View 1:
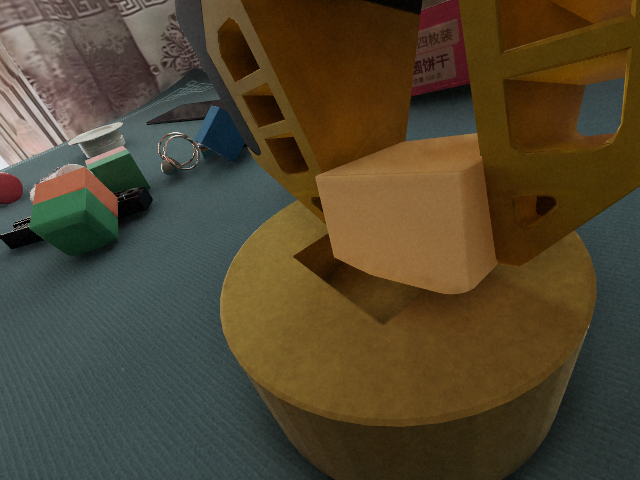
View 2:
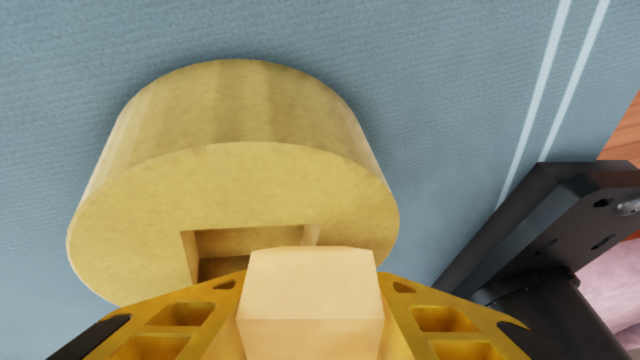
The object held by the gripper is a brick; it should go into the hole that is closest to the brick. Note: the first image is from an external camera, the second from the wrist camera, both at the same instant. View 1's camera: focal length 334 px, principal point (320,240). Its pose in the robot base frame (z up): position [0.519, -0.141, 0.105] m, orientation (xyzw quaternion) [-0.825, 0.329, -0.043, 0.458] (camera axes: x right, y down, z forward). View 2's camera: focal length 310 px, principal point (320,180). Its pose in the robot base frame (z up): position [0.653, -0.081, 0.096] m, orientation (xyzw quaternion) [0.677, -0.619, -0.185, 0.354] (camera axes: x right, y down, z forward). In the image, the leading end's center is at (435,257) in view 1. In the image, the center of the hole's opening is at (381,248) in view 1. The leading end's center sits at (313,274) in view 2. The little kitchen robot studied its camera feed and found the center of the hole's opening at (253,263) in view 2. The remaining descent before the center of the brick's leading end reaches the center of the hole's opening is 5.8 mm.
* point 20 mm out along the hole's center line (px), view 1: (371,184)
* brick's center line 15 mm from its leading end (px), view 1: (428,194)
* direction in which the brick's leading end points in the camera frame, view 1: [0.22, 0.91, 0.35]
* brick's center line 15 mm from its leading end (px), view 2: (312,320)
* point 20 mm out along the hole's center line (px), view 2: (256,330)
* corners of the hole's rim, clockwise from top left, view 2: (179,230), (322,223), (304,285), (195,296)
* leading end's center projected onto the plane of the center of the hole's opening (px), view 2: (310,258)
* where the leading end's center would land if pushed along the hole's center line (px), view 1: (436,276)
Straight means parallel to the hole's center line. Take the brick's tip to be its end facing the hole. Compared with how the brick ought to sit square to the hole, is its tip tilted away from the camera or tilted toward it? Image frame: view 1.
Toward it
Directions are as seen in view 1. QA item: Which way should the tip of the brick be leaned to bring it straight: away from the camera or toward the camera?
The tip should be leaned 15° away from the camera.
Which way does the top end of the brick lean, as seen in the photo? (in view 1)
Left
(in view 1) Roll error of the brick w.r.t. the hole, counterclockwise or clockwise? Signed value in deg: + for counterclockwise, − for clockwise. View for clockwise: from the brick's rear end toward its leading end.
9
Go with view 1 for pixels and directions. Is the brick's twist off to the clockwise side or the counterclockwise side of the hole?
counterclockwise
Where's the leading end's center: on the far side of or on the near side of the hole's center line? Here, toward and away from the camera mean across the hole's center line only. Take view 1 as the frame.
near side
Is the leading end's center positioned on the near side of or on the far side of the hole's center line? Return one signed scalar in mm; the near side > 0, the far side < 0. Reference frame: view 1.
12.5
